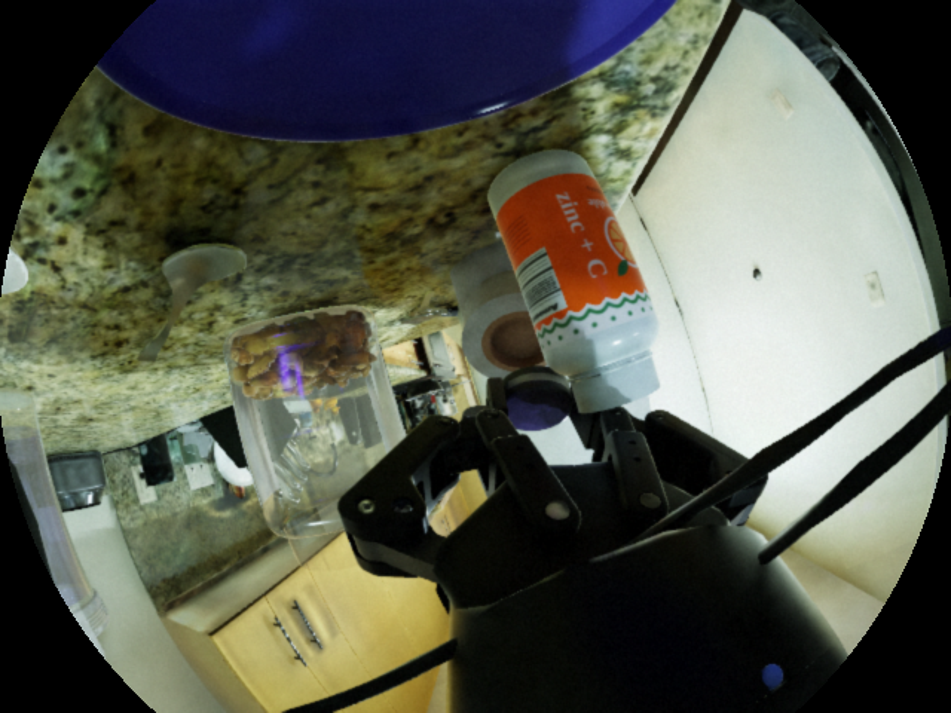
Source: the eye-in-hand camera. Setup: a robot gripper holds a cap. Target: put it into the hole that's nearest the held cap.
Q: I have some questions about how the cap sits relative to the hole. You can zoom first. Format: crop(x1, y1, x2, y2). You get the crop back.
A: crop(440, 270, 590, 420)
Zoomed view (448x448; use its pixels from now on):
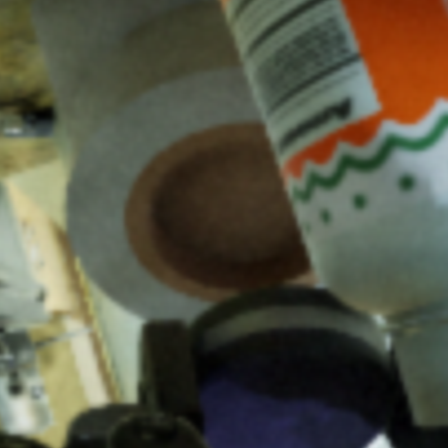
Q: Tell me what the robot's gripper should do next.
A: Move the cap 4 mm to the left and 6 mm nearer to the camera. Then slide it straight in.
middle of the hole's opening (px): (246,220)
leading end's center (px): (279,358)
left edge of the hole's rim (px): (146,232)
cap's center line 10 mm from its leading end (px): (285,401)
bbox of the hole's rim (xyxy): [146, 140, 345, 290]
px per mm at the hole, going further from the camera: 3.7
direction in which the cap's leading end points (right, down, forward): [0.02, -0.70, 0.71]
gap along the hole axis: 32 mm
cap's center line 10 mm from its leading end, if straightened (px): (284,401)
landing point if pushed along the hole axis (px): (266,239)
